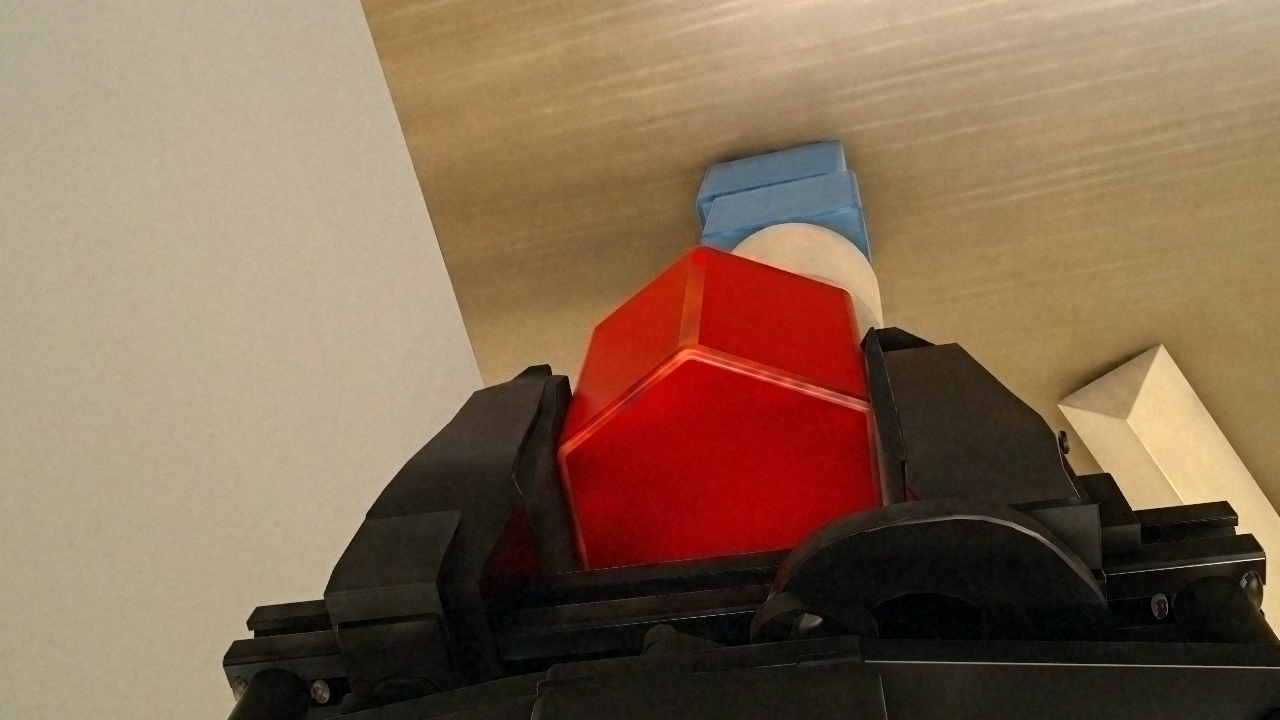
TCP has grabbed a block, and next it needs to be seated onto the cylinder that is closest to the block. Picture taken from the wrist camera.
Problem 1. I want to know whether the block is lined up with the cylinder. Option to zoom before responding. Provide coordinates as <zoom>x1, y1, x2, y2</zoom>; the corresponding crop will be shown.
<zoom>570, 180, 1060, 670</zoom>
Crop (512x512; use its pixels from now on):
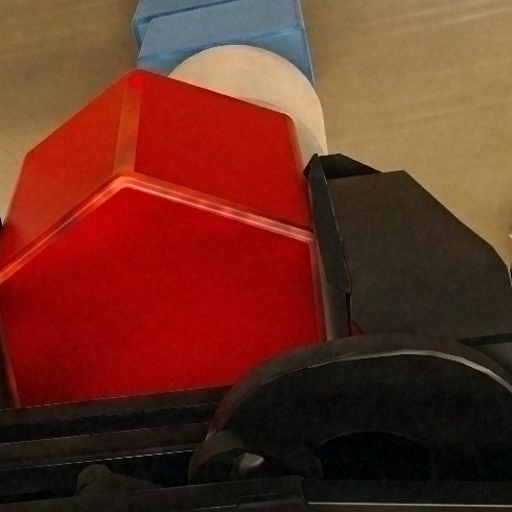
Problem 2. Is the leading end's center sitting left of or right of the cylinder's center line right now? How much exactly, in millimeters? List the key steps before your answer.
Leading end at [166, 205], cylinder at [232, 190]
Gap along the axis ≈ 11.6 mm
Pushed straight on, it lands at [172, 175]
Its miss has a component of 61.8 px left
Scale that way ≈ 6.69 px/mm
Offset = 61.8 / 6.69 = 9.2 mm
So: Left, 9.2 mm
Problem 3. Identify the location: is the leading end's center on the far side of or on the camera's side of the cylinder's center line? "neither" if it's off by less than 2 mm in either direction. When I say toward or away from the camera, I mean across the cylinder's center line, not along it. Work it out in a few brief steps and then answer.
Leading end at [166, 205], cylinder at [232, 190]
Gap along the axis ≈ 11.6 mm
Pushed straight on, it lands at [172, 175]
Its miss has a component of 6.8 px towards the camera
Scale that way ≈ 6.16 px/mm
Offset = 6.8 / 6.16 = 1.1 mm
So: neither
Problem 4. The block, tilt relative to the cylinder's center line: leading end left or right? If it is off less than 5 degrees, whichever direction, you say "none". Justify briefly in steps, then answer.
Leading end at [166, 205]
30 mm back along its center line: [160, 305]
If it were straight, that would be at [147, 303]
The difference has a component of 14.0 px right
At about 8.33 px/mm, that's 14.0 / 8.33 = 1.7 mm
Its back end leans asin(1.7 / 30) = 3° that way, so its leading end points left
So: none
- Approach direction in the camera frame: [0.14, -0.38, 0.91]
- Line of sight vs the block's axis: 23 degrees
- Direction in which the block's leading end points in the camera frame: [0.09, -0.38, 0.92]
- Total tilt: 3 degrees
